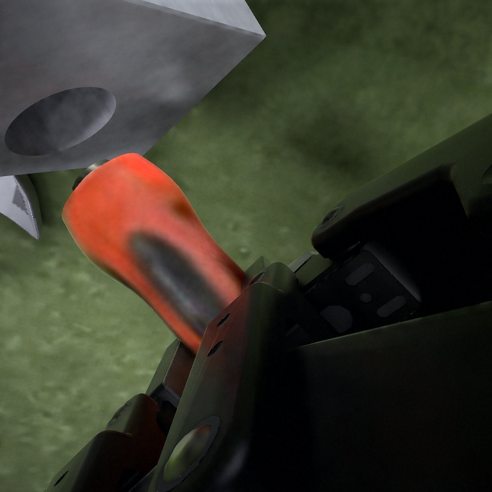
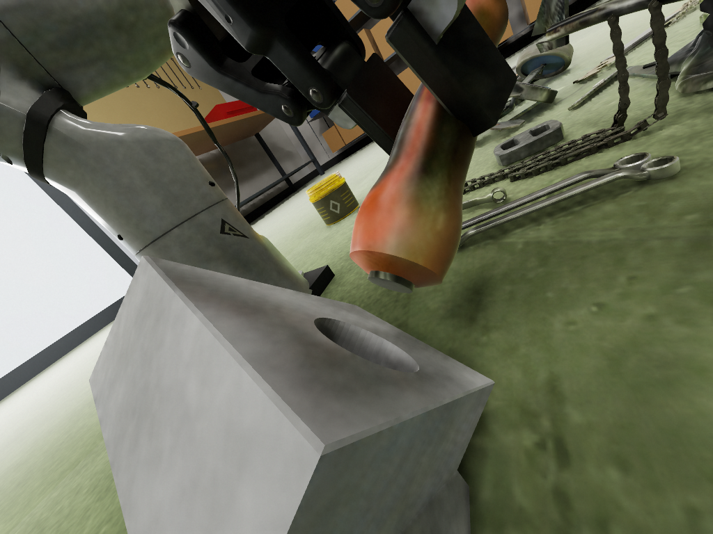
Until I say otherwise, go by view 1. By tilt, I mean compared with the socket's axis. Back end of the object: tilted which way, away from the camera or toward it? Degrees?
Toward the camera, 3.2°
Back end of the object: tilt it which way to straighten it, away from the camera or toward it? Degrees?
Away from the camera, 3.2°
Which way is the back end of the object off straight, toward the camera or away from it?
Toward the camera, by 3.2°.
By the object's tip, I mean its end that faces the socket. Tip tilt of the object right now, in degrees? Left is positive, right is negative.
+12.9°
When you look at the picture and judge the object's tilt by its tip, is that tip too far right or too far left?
The tip is too far left.
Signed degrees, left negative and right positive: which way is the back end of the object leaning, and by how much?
+12.9°
